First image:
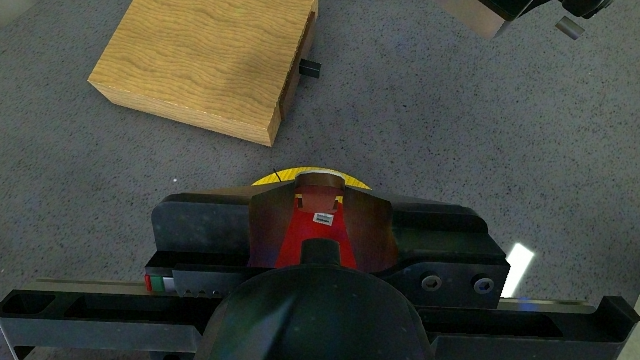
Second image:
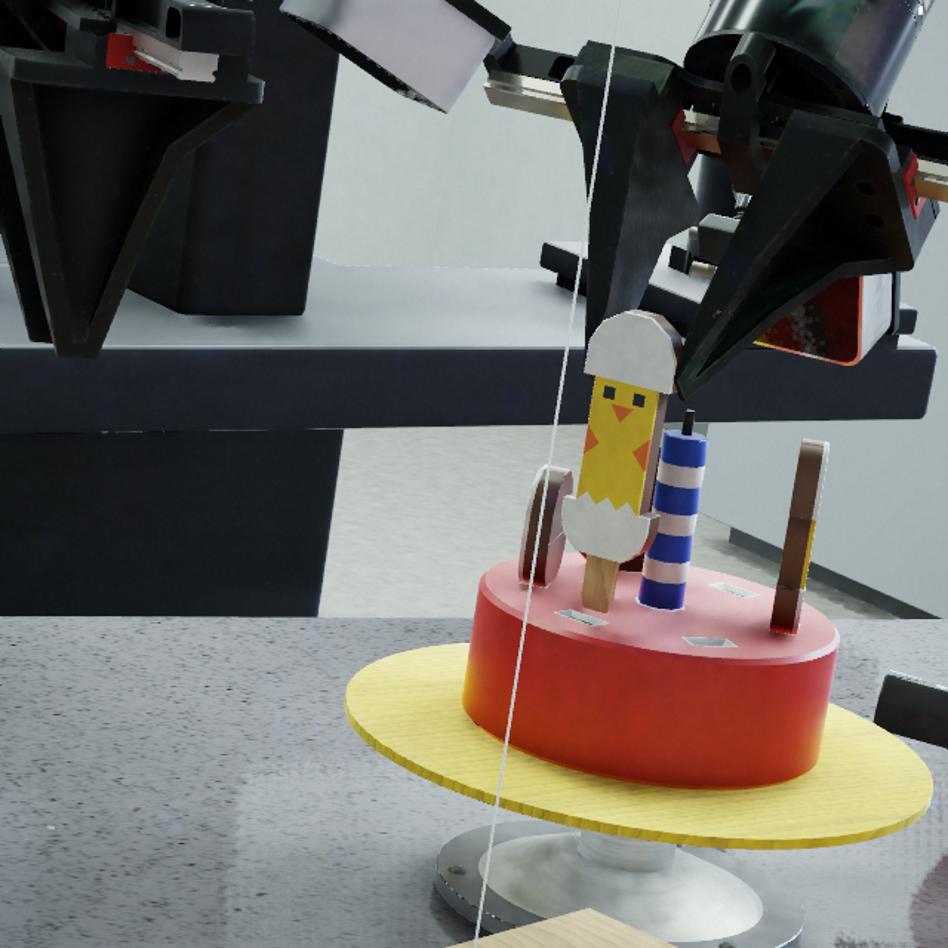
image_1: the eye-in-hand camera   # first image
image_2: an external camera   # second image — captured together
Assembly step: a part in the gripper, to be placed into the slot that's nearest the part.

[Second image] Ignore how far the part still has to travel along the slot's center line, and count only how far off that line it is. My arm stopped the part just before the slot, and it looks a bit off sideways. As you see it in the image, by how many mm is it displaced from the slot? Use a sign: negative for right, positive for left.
-3.2 mm

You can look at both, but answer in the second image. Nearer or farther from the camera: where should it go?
farther

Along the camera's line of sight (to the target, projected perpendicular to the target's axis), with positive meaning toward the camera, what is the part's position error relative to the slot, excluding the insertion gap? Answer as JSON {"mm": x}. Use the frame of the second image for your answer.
{"mm": 5.2}

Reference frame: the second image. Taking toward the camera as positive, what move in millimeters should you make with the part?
-5.2 mm
